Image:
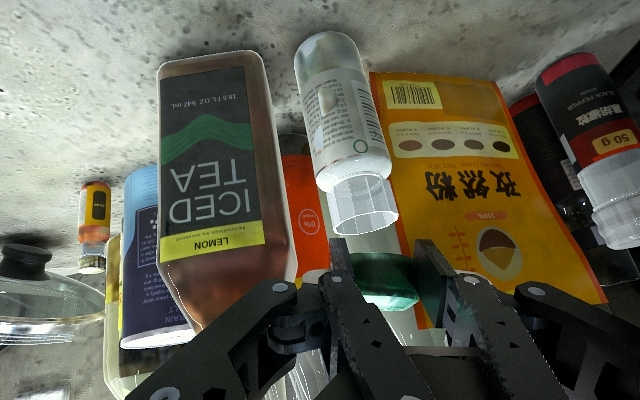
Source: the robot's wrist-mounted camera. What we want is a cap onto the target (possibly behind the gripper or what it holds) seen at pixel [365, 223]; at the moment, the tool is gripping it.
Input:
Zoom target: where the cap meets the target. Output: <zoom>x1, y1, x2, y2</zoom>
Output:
<zoom>290, 180, 450, 340</zoom>
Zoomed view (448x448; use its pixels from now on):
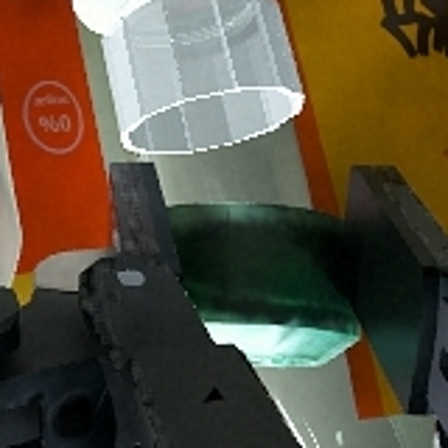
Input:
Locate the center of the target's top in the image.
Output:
(211, 123)
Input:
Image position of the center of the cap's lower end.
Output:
(236, 224)
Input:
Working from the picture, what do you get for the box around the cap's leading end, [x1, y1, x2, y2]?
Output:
[125, 200, 351, 243]
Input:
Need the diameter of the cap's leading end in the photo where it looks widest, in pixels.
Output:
227 px
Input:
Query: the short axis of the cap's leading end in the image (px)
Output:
42 px
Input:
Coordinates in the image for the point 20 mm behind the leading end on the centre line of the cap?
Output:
(237, 342)
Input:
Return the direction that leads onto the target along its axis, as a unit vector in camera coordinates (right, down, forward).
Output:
[-0.18, -0.91, 0.37]
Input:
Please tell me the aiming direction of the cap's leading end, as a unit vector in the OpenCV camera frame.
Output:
[0.04, -0.94, 0.33]
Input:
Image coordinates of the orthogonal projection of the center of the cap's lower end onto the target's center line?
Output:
(235, 221)
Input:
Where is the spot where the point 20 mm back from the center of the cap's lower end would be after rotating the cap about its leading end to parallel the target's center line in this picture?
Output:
(264, 339)
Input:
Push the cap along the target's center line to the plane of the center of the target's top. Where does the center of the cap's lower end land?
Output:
(213, 127)
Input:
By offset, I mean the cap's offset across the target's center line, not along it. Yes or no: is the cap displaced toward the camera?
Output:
No
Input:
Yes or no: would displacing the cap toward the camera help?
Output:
Yes
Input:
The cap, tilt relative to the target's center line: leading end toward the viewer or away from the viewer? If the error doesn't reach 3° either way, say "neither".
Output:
neither
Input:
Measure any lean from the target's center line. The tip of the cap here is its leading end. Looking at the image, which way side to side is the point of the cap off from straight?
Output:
Right
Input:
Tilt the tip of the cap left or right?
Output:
Left
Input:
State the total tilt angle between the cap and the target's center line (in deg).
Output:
13°
